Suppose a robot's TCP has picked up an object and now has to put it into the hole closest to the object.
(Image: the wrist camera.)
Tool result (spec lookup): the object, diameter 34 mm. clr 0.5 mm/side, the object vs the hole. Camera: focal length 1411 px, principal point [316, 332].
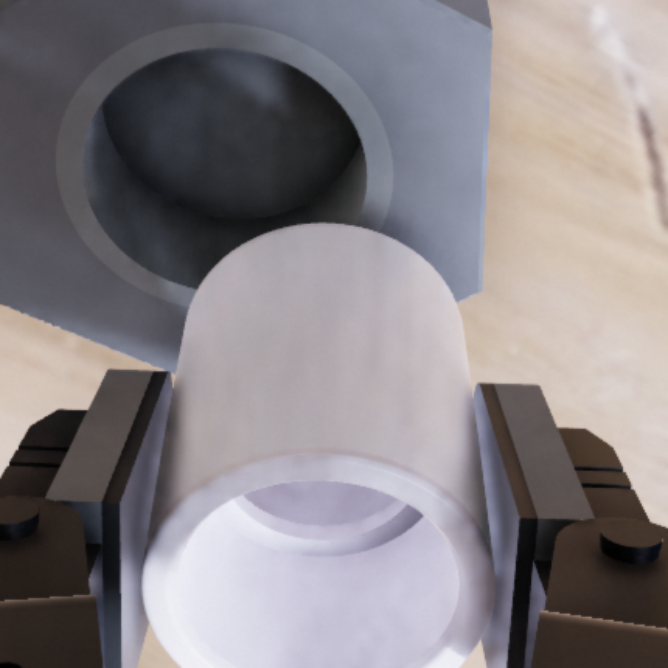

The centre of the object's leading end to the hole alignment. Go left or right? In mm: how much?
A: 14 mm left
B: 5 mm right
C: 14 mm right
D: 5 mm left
A
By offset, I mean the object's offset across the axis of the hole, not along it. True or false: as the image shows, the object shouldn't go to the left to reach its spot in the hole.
False
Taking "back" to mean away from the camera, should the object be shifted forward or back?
forward
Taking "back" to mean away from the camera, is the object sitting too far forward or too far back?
too far back
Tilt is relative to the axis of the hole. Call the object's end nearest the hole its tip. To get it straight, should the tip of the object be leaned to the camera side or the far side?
Lean it 5.0° to the camera side.
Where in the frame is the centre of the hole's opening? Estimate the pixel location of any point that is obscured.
[224, 178]
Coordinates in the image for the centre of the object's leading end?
[323, 344]
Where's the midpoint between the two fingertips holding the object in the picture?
[319, 478]
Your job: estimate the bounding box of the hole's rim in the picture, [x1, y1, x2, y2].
[82, 48, 367, 293]
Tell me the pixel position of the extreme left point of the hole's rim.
[81, 166]
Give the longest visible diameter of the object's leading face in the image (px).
279
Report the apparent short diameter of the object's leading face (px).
232
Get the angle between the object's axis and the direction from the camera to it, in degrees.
33.4
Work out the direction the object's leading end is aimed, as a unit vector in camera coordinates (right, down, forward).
[0.02, -0.54, 0.84]
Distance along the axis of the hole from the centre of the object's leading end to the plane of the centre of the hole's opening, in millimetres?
14 mm
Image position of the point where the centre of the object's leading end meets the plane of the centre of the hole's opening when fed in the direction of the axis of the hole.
[325, 276]
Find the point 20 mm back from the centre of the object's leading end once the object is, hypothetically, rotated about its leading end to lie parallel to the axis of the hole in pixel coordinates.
[321, 456]
